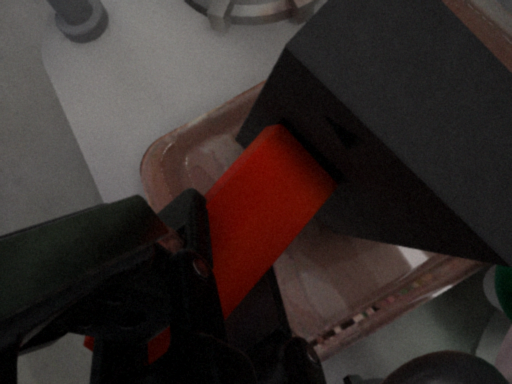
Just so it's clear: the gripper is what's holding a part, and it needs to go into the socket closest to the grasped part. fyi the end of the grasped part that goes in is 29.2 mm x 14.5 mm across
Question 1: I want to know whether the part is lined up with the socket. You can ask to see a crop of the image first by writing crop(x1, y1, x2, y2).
crop(190, 30, 440, 280)
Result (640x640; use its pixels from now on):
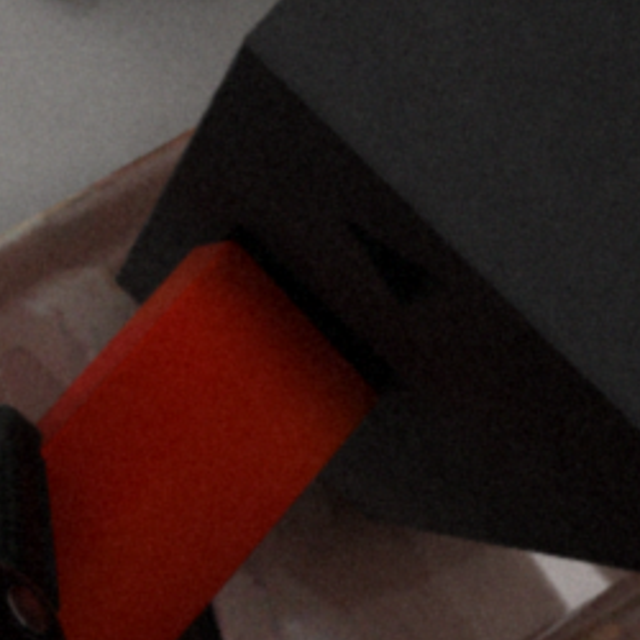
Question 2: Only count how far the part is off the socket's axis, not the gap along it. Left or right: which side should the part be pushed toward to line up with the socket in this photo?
right
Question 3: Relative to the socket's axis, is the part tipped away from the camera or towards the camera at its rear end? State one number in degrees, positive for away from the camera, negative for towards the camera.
-0.4
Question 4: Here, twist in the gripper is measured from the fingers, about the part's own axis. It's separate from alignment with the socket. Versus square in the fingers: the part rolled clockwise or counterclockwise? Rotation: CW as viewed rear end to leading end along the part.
counterclockwise
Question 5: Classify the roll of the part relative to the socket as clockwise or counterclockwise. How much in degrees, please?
12.4 degrees clockwise
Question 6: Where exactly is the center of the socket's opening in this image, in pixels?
(309, 314)
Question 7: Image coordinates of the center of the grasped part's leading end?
(288, 319)
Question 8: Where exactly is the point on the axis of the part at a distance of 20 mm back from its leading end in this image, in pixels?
(189, 432)
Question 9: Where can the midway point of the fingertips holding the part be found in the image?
(55, 535)
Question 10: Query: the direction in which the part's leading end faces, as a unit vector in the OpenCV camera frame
[0.65, -0.74, 0.13]
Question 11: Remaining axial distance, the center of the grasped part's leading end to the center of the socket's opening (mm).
2.3 mm
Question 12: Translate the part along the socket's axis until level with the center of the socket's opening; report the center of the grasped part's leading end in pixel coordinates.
(300, 306)
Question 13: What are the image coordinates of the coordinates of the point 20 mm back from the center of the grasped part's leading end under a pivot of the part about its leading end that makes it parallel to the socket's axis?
(187, 431)
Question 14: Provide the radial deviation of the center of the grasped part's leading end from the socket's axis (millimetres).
1.6
